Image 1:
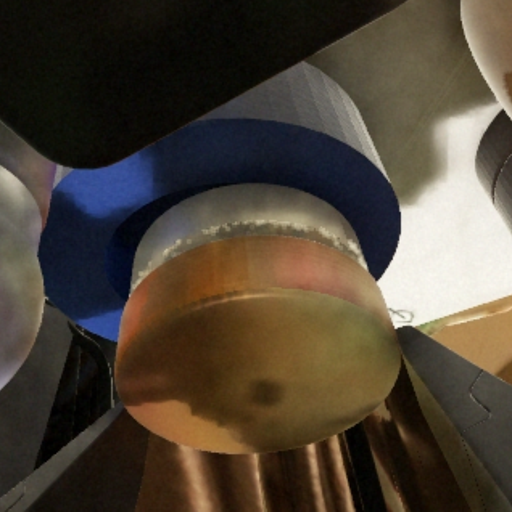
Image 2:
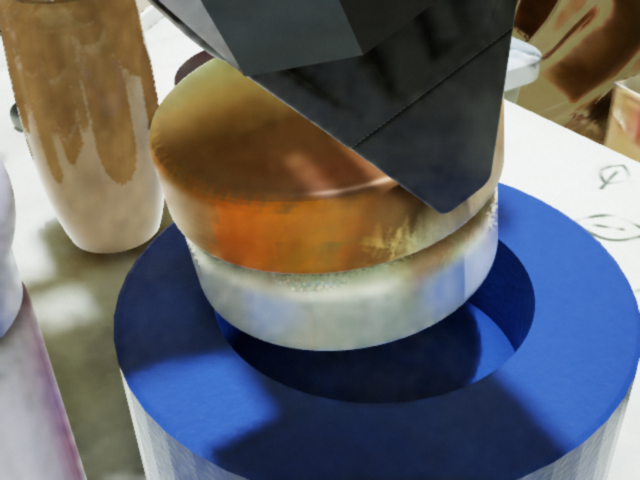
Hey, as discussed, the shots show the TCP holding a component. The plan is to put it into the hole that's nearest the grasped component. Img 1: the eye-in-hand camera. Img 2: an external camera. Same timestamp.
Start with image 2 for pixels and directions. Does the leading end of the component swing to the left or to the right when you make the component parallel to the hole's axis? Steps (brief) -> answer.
Leading end at (345, 243)
20 mm back along its center line: (334, 171)
If it were straight, that would be at (344, 168)
The difference has a component of 10.3 px to the left
At about 4.66 px/mm, that's 10.3 / 4.66 = 2.2 mm
Its back end leans asin(2.2 / 20) = 6° that way, so its leading end points to the right
=> left
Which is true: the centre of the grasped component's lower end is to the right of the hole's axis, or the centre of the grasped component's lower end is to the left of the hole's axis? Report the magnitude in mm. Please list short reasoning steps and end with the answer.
Leading end at (345, 243), hole at (372, 285)
Gap along the axis ≈ 6.8 mm
Pushed straight in, it lands at (346, 267)
Its miss has a component of 26.3 px to the left
Scale that way ≈ 4.34 px/mm
Offset = 26.3 / 4.34 = 6.1 mm
=> left, 6.1 mm
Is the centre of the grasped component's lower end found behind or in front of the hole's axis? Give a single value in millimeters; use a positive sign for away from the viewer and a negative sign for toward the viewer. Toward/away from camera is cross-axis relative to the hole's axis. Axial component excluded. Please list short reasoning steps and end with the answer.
Image 2: leading end at (345, 243), hole at (372, 285)
Image 1: leading end at (247, 269), hole at (220, 263)
Let g be the gap along the axis, d the offset away from image 2's camera, and s the offset to the right in image 2
s ≈ -6.1 mm
In image 2 it looks 9.5 mm out along the axis: 0.78 g + 0.62 d + 0.01 s = 9.5
In image 1 it looks 8.0 mm across the axis (right is positive): 0.98 d - 0.21 s = 8.0
Solving: g = 6.8 mm, d = 6.9 mm
=> 6.9
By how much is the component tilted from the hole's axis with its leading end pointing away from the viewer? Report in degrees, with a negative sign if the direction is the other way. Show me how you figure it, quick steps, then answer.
If it were straight, the component would be seen about 55° from end-on
It's seen about 51° from end-on
Its back end leans 55 - 51 = 4° toward the viewer, so its leading end points away from the viewer
=> 4
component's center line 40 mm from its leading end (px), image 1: (260, 390)
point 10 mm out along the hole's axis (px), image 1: (222, 289)
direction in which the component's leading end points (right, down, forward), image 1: [-0.05, -0.59, 0.81]
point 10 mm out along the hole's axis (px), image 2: (372, 250)
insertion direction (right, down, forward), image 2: [0.03, 0.82, 0.58]
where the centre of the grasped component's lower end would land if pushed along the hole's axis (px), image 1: (244, 251)
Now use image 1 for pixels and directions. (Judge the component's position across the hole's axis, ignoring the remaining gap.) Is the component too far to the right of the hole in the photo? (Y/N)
Y
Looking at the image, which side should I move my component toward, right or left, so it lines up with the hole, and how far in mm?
Left, 8.1 mm
